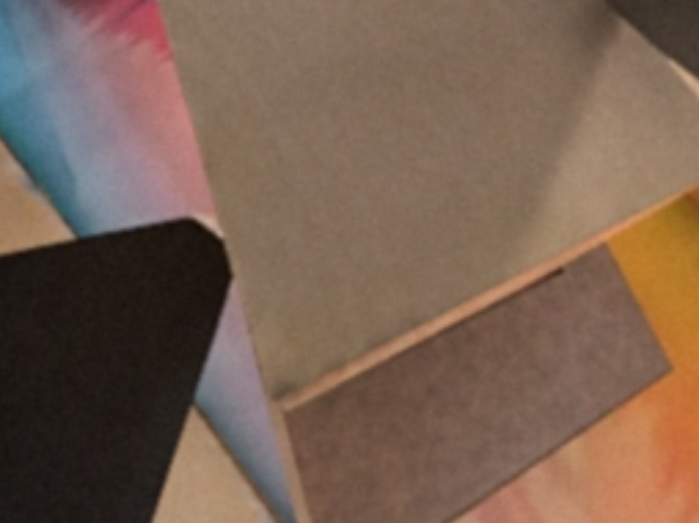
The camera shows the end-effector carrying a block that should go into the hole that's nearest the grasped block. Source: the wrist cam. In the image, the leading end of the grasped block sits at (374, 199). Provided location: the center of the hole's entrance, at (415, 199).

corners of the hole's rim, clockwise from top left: (260, 124), (466, 71), (565, 272), (340, 385)
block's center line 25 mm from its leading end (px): (391, 152)
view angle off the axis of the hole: 24°
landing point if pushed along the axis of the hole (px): (363, 211)
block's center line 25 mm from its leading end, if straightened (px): (408, 161)

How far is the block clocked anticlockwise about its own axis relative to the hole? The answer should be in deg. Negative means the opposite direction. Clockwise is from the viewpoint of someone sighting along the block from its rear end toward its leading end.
1

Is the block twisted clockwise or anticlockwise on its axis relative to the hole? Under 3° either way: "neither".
neither

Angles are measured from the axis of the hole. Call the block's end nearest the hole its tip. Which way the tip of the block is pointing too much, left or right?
It points too much to the right.

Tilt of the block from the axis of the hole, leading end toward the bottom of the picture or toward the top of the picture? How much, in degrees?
down, 4°

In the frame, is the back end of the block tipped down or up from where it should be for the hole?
up

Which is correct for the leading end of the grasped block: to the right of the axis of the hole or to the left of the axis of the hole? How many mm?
left, 12.5 mm

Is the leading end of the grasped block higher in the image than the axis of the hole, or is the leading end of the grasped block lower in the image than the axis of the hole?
lower

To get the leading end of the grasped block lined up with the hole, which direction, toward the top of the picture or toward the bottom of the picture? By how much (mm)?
up, 3.8 mm
